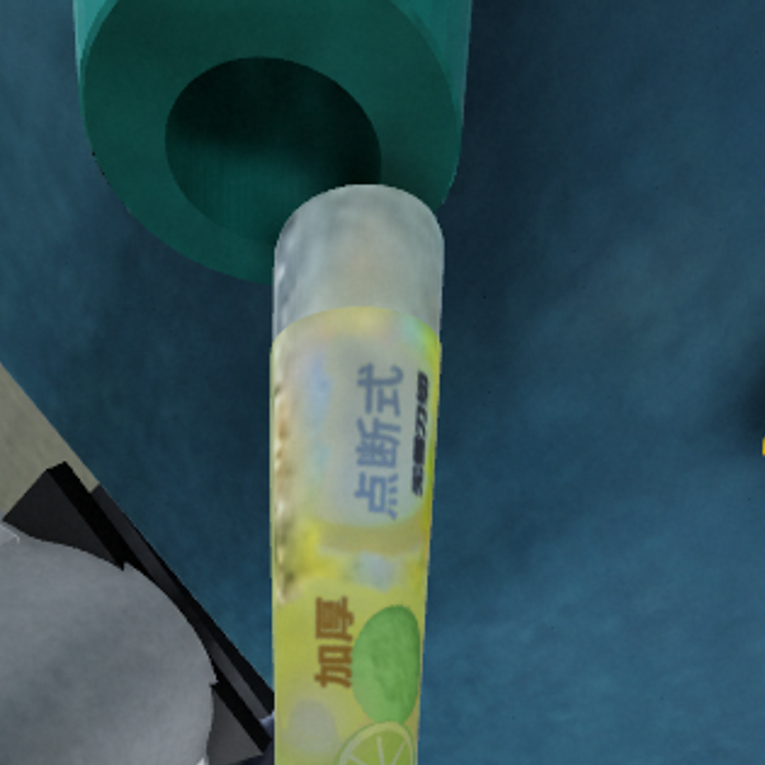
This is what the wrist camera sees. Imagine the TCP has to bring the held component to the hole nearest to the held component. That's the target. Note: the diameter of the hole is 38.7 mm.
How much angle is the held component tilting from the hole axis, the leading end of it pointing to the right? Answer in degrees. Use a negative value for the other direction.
-2
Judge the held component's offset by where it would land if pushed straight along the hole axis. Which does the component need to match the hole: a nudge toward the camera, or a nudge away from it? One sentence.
It needs a nudge toward the camera.
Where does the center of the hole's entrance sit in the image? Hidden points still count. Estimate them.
(275, 170)
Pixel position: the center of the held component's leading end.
(358, 247)
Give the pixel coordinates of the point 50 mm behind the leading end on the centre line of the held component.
(352, 505)
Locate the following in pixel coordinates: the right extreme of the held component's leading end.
(441, 249)
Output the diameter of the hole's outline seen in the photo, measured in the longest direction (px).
221 px
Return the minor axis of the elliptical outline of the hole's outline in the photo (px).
182 px
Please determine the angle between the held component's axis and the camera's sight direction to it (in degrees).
60°
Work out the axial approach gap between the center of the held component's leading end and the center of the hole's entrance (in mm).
1.7 mm
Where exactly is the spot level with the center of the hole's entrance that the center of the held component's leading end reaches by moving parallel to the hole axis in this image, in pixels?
(359, 237)
